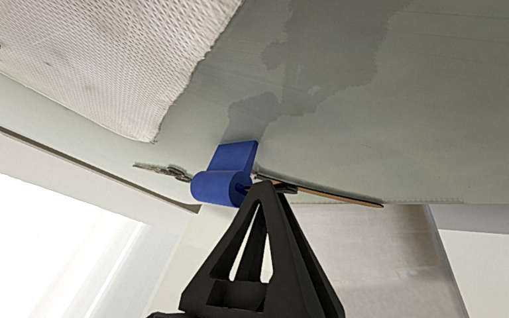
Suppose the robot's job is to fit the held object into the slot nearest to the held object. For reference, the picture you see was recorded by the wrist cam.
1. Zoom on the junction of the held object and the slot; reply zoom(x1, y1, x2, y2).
zoom(220, 140, 330, 250)
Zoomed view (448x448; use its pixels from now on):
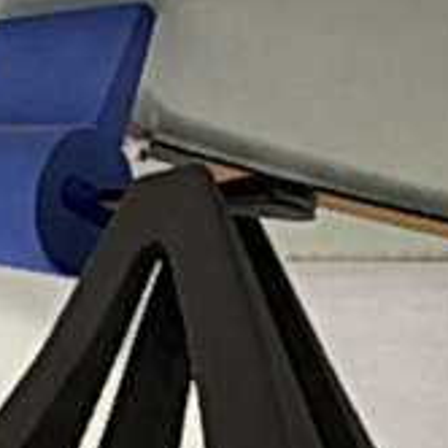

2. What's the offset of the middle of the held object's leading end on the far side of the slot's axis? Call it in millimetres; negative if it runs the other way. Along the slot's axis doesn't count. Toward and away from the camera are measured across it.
5

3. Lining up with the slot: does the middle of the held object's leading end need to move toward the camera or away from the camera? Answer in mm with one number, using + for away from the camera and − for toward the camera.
-5

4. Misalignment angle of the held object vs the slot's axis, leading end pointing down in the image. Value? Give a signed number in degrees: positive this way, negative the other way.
5

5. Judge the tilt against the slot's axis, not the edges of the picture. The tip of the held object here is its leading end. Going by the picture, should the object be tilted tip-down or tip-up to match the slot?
tip-up

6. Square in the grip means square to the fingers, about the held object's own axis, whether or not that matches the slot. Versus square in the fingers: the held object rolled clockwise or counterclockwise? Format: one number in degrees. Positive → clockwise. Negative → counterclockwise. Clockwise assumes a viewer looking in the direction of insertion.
-8

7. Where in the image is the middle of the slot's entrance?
(88, 202)

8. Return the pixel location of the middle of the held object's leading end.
(113, 202)

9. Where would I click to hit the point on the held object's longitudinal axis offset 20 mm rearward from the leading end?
(200, 200)

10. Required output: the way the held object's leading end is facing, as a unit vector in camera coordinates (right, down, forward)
[-0.79, 0.12, 0.60]

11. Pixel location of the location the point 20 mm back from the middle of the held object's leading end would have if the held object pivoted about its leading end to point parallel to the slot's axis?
(200, 210)

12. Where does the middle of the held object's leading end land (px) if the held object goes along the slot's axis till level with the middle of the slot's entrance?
(105, 202)

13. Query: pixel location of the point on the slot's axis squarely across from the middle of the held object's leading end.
(96, 203)
